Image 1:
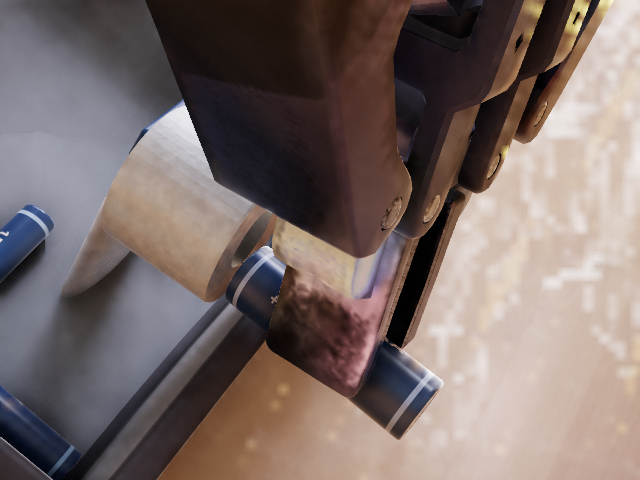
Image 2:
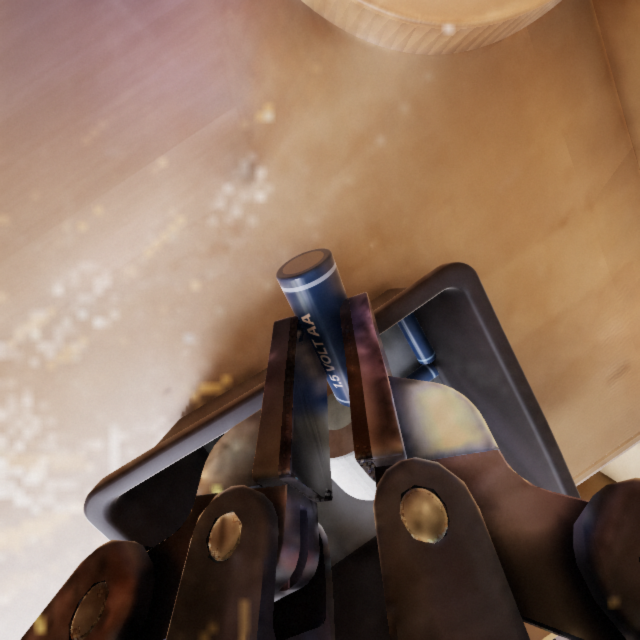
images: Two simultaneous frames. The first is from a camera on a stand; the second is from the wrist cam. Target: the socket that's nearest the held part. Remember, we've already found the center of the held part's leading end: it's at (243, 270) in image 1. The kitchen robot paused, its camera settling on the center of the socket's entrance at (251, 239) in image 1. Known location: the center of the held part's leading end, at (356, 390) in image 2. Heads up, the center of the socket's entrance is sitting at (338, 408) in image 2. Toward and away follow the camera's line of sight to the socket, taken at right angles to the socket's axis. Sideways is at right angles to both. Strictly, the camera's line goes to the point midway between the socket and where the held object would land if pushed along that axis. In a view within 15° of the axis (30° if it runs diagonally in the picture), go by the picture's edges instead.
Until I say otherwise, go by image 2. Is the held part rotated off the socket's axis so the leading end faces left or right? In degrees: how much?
7 degrees left

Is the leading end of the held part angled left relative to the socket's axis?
Yes

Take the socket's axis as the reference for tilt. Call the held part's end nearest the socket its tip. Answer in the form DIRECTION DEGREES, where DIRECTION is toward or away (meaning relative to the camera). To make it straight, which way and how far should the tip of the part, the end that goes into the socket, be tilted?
toward 6

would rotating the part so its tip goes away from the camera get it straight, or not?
no

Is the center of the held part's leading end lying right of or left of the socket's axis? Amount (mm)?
8.3 mm right

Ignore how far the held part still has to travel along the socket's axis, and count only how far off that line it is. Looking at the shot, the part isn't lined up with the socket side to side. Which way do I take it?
Left
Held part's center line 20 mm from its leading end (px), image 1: (314, 326)
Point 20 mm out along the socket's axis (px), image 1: (326, 289)
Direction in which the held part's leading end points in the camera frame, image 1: [-0.76, -0.58, 0.29]
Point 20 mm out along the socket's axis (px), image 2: (309, 369)
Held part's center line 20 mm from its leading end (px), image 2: (337, 347)
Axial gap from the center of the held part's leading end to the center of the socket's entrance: 3.4 mm
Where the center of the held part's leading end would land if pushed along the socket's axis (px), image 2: (360, 396)
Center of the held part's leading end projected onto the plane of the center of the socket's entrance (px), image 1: (230, 261)

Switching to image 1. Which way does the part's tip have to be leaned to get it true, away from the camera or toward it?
Toward

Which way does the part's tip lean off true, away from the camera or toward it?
Away
